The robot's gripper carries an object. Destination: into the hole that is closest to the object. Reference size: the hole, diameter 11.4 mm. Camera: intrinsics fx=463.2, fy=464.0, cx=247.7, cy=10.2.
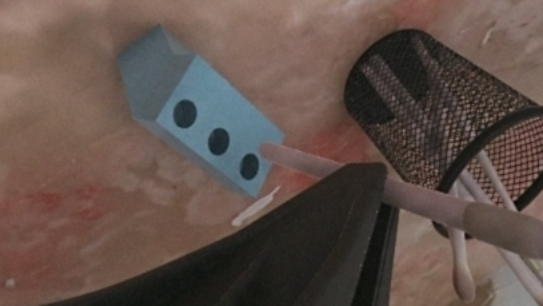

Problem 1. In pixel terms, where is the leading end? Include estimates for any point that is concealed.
[262, 149]
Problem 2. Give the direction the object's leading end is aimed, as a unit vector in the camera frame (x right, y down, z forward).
[-0.58, 0.05, 0.82]
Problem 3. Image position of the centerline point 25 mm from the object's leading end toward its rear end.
[309, 164]
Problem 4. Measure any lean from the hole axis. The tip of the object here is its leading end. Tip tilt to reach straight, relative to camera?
4.3° toward the camera.
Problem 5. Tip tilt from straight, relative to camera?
4.3° away from the camera.
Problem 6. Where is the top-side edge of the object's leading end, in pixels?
[263, 141]
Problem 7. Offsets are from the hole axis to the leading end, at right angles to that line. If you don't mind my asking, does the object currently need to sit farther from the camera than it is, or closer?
farther
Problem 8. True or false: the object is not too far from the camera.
True
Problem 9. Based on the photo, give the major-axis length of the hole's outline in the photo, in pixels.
28
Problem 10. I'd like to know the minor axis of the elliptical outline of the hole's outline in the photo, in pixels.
21
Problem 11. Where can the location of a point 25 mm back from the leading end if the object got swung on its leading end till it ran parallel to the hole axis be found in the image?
[314, 158]
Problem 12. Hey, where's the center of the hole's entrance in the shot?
[218, 141]
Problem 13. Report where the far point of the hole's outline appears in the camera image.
[229, 143]
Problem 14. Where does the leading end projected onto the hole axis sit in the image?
[270, 150]
